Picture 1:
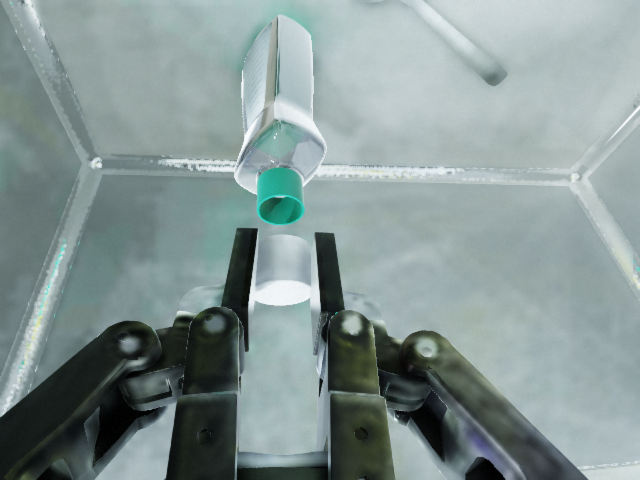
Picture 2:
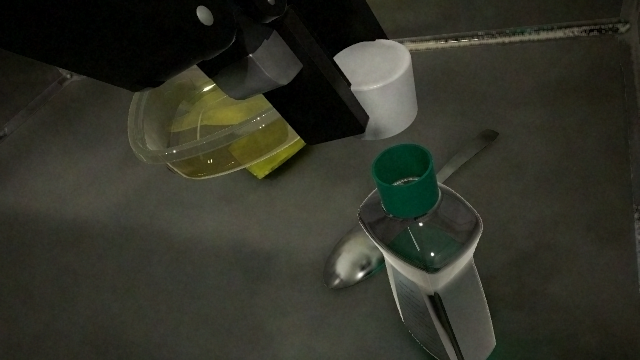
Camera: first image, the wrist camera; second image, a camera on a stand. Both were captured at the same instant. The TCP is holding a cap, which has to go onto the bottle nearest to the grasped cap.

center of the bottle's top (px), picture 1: (280, 210)
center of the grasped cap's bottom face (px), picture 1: (281, 250)
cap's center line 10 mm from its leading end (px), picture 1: (281, 273)
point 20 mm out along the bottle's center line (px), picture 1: (282, 250)
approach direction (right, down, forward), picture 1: [-0.09, -0.81, 0.57]
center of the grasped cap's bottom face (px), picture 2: (377, 113)
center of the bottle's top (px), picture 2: (401, 164)
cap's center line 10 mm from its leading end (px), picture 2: (372, 86)
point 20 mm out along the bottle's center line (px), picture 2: (388, 117)
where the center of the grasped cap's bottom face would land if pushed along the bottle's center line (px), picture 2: (392, 165)
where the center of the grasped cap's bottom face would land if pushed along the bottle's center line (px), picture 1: (279, 206)

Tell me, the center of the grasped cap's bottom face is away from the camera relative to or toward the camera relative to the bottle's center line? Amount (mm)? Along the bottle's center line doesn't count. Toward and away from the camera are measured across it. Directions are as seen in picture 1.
2.9 mm toward

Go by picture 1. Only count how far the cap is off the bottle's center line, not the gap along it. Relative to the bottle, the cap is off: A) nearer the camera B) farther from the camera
A

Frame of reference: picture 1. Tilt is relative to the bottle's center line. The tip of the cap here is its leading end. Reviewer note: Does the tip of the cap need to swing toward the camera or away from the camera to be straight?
The tip needs to swing 4° away from the camera.

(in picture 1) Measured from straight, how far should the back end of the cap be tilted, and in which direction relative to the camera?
4°, toward the camera

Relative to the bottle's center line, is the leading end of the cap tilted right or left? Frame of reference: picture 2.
left

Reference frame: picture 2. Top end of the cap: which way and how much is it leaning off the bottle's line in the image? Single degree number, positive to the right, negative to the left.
4°
